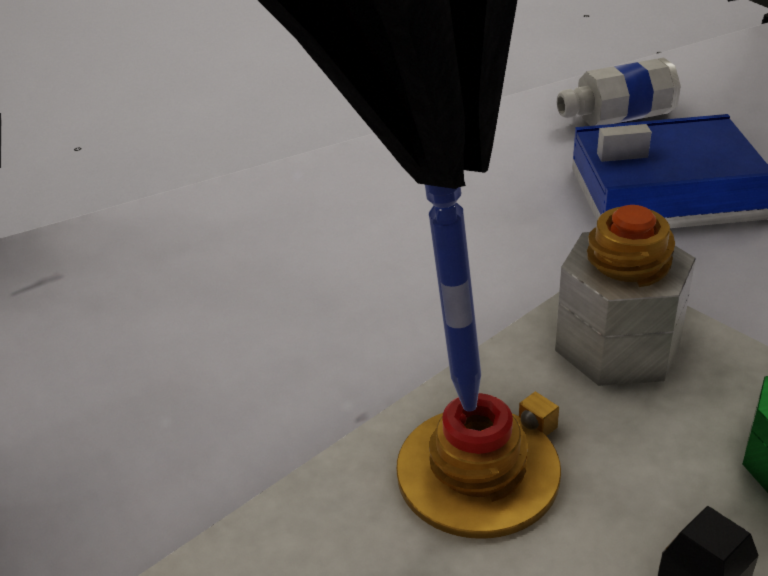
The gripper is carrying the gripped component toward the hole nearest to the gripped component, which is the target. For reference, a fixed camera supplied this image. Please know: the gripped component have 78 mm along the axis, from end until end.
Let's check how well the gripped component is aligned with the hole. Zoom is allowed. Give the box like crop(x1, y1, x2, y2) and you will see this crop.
crop(410, 340, 560, 490)
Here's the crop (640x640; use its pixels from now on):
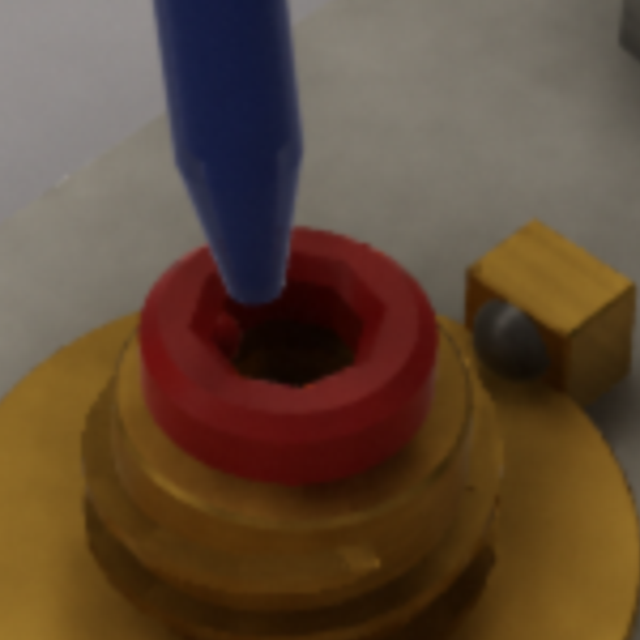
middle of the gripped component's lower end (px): (255, 288)
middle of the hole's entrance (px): (287, 317)
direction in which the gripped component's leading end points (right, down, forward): [0.14, 0.82, 0.55]
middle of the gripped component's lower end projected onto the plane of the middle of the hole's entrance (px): (255, 307)
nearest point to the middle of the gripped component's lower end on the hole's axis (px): (287, 297)
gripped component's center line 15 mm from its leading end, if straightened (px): (255, 102)

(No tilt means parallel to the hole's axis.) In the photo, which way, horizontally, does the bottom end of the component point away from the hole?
Right

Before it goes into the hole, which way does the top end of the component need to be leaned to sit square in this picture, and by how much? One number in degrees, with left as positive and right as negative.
-5°

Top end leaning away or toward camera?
away
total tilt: 6°
